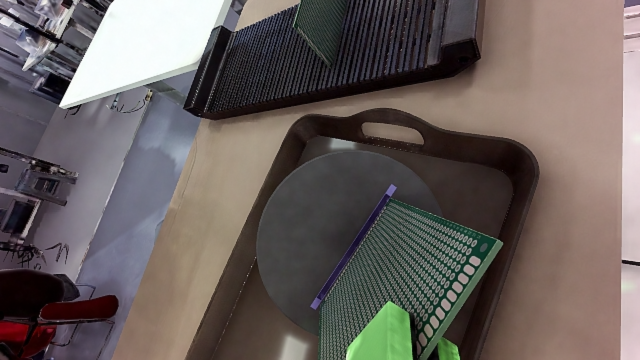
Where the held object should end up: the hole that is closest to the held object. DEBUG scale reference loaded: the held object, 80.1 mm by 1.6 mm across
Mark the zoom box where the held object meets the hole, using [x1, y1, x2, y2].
[270, 120, 470, 320]
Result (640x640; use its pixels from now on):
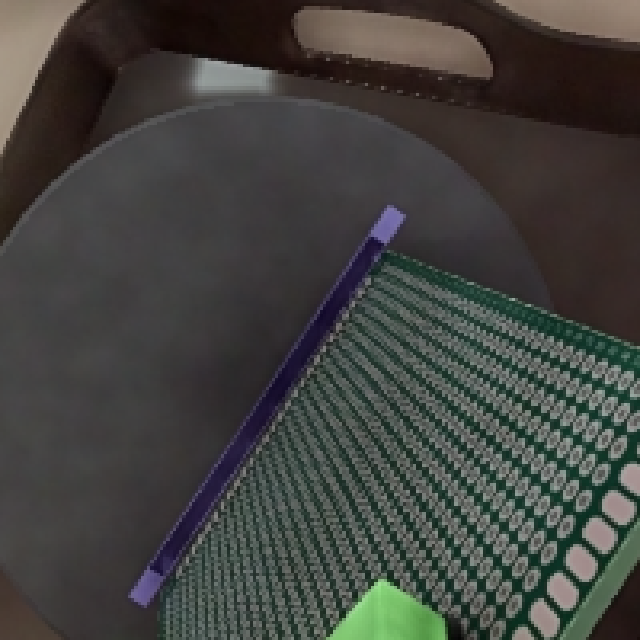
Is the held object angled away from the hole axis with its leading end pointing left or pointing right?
Right
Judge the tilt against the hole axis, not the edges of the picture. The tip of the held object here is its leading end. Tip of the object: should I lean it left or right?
Left.
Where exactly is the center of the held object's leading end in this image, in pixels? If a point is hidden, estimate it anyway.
(275, 425)
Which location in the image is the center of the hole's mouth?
(267, 405)
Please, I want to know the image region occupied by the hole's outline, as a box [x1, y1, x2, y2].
[149, 234, 385, 577]
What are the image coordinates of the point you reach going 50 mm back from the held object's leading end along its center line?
(309, 514)
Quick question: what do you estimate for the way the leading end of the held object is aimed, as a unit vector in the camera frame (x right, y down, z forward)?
[0.02, -0.02, 1.00]
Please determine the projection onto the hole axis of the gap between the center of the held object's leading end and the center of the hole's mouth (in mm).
12.1 mm
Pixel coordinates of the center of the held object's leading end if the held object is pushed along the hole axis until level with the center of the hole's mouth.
(264, 410)
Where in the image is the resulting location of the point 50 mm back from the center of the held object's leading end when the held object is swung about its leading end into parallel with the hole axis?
(335, 514)
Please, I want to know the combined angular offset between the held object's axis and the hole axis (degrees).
4°
